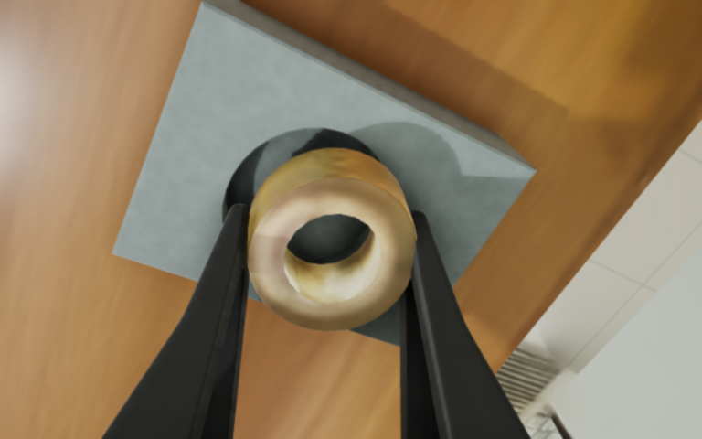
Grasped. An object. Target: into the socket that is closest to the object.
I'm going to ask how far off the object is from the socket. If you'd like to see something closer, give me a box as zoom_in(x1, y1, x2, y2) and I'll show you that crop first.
zoom_in(160, 60, 500, 400)
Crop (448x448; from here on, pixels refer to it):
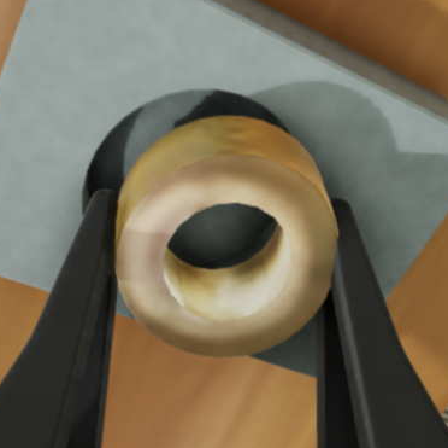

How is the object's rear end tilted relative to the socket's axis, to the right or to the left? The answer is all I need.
left

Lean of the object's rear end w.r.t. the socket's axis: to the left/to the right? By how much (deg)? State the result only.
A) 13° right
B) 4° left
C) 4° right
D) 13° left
B

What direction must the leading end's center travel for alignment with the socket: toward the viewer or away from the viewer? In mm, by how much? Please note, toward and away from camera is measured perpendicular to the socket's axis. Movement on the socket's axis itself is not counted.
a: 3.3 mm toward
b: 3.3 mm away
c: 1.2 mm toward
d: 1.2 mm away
a

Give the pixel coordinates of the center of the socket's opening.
(193, 199)

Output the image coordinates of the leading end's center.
(218, 217)

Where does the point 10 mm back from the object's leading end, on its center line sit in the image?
(218, 243)

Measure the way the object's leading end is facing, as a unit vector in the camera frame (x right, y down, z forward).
[-0.04, -0.49, 0.87]

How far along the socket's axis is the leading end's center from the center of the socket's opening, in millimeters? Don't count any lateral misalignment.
3.4 mm

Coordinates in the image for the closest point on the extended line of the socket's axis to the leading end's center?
(194, 206)
